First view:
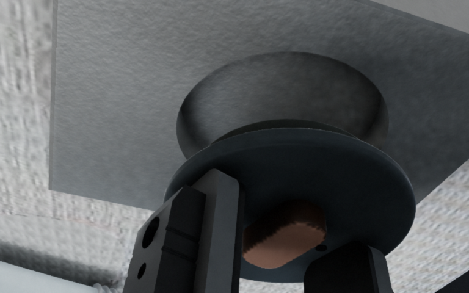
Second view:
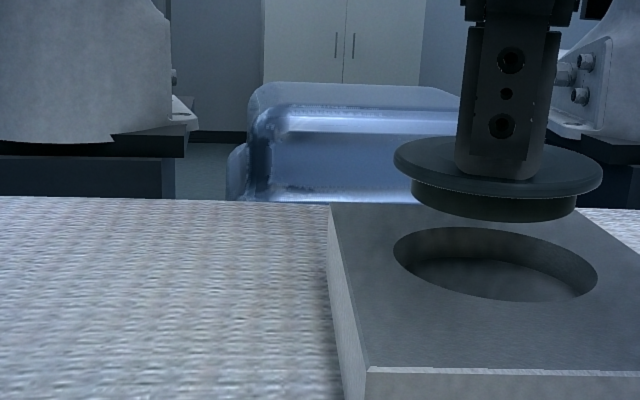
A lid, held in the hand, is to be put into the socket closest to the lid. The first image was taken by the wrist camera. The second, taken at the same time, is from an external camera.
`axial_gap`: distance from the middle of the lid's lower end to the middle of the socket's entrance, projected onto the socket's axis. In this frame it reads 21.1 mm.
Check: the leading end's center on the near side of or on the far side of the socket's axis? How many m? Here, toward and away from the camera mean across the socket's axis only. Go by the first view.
0.004 m to the near side
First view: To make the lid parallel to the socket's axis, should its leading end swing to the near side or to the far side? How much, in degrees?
2 degrees to the near side
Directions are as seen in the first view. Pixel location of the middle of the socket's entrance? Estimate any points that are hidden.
(280, 137)
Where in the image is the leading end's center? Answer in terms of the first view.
(284, 185)
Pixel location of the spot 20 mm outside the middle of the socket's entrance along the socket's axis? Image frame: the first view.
(283, 191)
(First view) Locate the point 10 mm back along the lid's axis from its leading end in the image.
(285, 217)
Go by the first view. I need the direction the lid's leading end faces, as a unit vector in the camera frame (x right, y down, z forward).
[0.04, -0.73, 0.69]
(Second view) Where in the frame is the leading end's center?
(490, 196)
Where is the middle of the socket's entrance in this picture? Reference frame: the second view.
(491, 259)
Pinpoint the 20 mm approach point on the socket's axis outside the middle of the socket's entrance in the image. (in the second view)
(500, 199)
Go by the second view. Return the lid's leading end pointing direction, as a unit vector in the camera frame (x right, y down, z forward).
[-0.03, 0.95, 0.30]
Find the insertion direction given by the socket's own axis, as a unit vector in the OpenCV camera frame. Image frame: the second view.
[-0.05, 0.96, 0.28]
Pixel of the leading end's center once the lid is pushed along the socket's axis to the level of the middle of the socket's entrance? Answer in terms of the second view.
(482, 260)
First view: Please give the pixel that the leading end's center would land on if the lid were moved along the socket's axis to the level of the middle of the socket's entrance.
(281, 128)
